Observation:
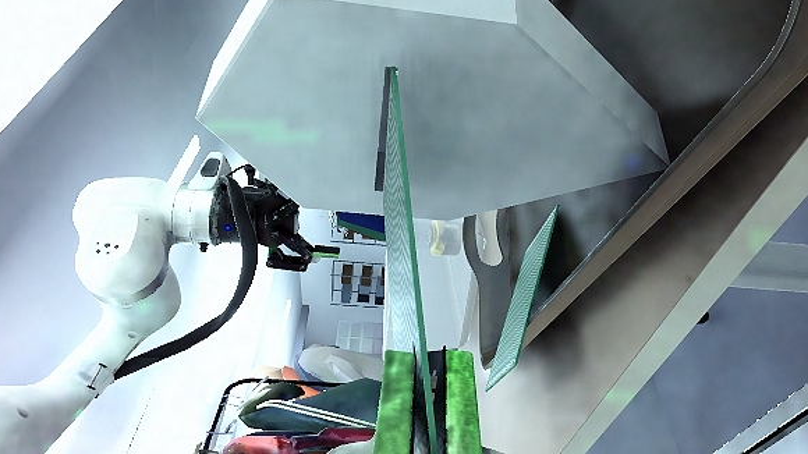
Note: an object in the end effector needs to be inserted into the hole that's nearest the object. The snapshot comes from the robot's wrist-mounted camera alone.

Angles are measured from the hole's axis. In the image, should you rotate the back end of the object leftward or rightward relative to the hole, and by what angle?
Leftward, 7°

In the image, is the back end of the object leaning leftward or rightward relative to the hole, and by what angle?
Rightward, 7°

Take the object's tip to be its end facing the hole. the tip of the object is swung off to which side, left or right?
left

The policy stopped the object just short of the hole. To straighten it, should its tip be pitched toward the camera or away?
Its tip should be pitched toward the camera.

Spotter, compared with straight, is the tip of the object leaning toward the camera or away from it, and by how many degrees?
Away from the camera, 3°

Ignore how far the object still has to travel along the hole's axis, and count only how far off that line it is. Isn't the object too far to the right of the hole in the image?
Yes

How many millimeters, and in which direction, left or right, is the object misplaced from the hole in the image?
1.8 mm, right

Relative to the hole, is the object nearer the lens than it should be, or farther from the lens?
Nearer

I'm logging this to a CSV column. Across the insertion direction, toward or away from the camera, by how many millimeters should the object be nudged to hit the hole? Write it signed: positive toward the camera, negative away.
-6.9
